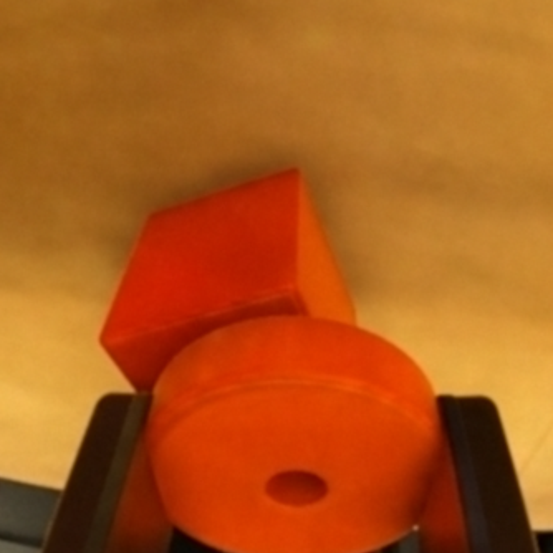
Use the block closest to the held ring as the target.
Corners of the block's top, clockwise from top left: (91, 340), (294, 284), (369, 449), (201, 480)
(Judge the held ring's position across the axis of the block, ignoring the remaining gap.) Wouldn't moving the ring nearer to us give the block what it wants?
No
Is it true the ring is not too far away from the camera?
Yes
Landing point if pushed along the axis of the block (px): (295, 394)
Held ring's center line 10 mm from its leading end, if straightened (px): (292, 491)
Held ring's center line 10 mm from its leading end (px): (292, 489)
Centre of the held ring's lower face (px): (294, 426)
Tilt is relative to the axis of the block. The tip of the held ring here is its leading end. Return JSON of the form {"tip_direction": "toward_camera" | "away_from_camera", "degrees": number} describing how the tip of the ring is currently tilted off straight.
{"tip_direction": "away_from_camera", "degrees": 3}
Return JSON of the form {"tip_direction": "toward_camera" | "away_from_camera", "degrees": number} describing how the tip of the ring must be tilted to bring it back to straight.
{"tip_direction": "toward_camera", "degrees": 3}
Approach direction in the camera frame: [0.04, -0.60, 0.80]
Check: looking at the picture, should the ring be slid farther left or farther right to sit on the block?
Farther left
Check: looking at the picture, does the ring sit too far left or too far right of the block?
Too far right
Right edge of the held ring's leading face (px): (434, 434)
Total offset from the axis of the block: 8 mm
